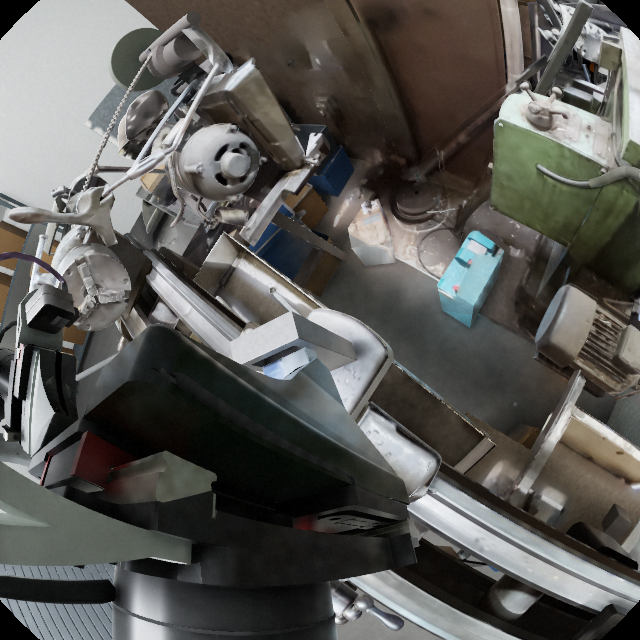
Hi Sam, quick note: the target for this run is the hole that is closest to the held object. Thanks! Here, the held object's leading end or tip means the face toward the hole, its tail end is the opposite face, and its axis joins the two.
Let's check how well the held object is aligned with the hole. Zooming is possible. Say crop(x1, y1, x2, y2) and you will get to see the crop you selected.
crop(240, 320, 350, 430)
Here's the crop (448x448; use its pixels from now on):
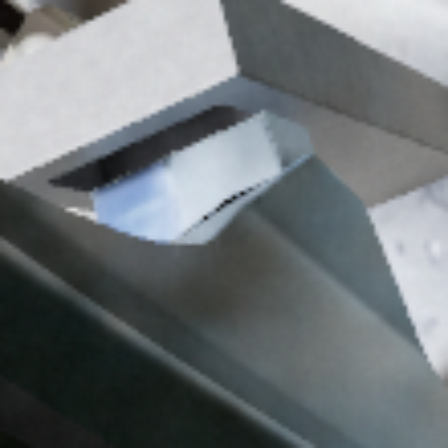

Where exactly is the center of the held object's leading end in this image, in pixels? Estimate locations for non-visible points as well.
[198, 159]

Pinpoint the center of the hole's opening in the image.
[158, 152]

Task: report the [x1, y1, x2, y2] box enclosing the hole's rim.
[42, 103, 276, 195]

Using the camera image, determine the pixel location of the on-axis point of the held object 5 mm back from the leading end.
[207, 193]

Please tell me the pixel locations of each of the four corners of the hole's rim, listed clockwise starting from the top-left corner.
[42, 183], [221, 103], [276, 121], [105, 195]

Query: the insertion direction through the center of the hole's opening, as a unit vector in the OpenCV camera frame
[-0.27, -0.88, 0.39]

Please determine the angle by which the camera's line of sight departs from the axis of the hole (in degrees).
72 degrees

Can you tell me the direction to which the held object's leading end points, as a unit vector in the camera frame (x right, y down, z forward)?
[-0.28, -0.86, 0.41]

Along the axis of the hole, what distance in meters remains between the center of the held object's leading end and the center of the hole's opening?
0.0028 m

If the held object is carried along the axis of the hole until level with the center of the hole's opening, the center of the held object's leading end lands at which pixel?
[193, 141]

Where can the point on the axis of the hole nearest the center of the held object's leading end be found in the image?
[163, 171]

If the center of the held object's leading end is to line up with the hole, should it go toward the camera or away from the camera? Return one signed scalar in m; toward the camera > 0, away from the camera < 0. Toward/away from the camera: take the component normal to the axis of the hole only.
-0.0013

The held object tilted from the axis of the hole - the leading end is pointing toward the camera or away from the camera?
Away

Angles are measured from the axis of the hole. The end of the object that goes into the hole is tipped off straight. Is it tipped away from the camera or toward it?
away

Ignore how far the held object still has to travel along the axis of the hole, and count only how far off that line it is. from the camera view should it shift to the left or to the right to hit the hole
to the left

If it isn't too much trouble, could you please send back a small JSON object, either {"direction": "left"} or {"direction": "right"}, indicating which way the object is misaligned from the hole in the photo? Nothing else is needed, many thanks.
{"direction": "right"}

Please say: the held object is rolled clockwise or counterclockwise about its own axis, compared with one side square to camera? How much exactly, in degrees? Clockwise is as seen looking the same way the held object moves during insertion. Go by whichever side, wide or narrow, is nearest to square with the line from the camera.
Counterclockwise, 27 degrees
